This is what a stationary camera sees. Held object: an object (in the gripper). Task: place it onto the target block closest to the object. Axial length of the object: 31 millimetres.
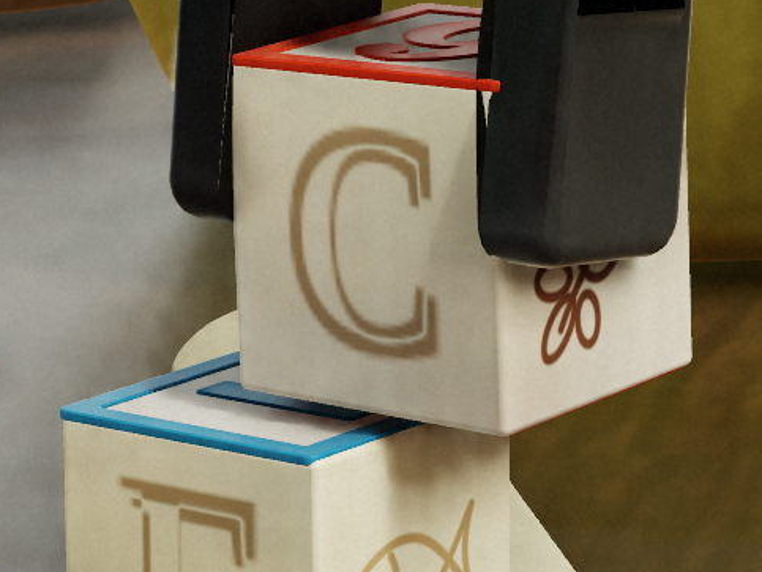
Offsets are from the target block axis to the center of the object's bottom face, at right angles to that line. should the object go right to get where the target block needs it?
no
